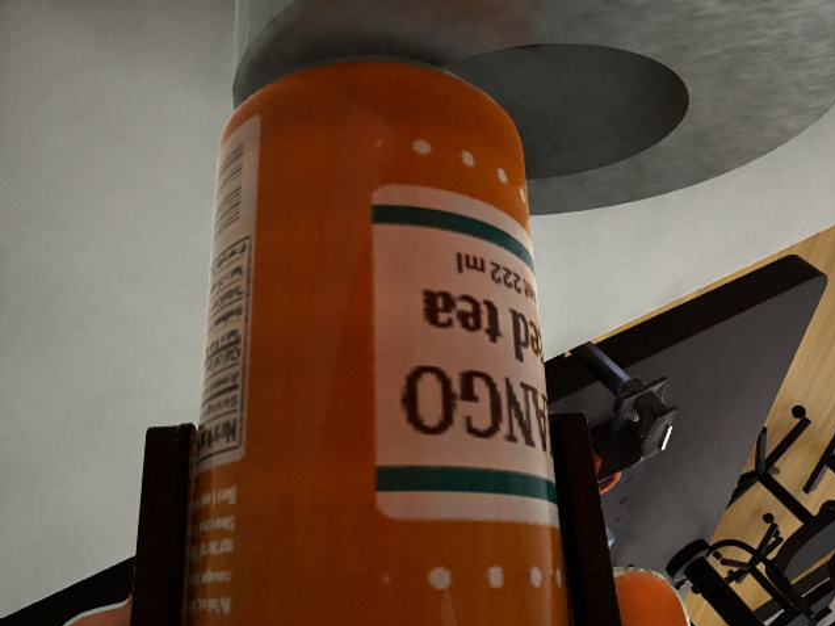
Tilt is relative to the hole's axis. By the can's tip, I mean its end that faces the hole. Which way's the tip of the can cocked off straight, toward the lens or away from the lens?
Away

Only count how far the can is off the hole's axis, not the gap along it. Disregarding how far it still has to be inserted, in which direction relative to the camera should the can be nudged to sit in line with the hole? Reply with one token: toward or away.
away

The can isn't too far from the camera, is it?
No, it isn't.

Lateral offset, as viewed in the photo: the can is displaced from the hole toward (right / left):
Left

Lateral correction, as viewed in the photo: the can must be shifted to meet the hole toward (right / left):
Right

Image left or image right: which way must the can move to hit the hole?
Image right
